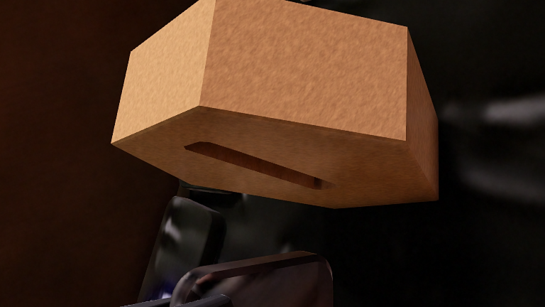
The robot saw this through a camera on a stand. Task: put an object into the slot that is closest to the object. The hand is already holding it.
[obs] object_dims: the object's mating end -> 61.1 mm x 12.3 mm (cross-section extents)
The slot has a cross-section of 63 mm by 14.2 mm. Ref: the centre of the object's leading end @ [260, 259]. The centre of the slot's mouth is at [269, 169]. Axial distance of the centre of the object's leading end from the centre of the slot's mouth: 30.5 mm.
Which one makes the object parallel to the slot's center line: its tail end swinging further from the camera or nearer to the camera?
nearer
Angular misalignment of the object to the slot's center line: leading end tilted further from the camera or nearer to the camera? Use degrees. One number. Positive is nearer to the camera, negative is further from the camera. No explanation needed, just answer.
+15
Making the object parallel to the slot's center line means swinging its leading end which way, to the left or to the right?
right
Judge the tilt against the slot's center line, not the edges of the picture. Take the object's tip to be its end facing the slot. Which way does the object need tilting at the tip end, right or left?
Right
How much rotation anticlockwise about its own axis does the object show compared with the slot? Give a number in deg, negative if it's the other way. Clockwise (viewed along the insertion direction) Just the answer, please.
0
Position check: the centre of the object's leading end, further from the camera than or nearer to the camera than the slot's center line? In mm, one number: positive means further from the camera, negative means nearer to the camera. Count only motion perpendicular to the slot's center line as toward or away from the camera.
+0.5
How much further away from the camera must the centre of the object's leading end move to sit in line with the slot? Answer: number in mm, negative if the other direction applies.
-0.5
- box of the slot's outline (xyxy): [179, 139, 344, 190]
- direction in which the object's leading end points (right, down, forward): [0.01, -1.00, 0.02]
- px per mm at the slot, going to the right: 2.9
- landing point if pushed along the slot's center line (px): [270, 169]
